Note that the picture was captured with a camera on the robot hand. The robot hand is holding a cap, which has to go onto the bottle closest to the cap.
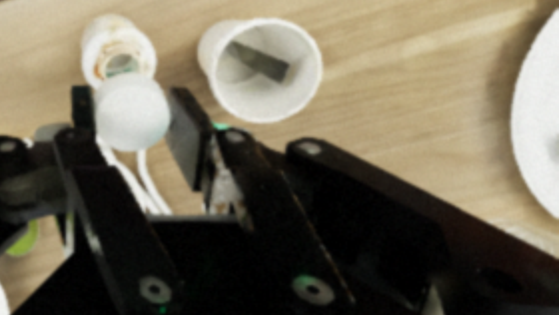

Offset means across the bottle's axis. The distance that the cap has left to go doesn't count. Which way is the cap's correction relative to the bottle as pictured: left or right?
Right

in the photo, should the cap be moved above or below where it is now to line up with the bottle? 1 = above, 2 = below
2

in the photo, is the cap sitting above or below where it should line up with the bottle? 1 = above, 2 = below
1

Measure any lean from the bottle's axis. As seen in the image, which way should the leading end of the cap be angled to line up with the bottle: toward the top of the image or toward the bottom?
bottom

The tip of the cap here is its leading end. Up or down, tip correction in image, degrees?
Down 11°
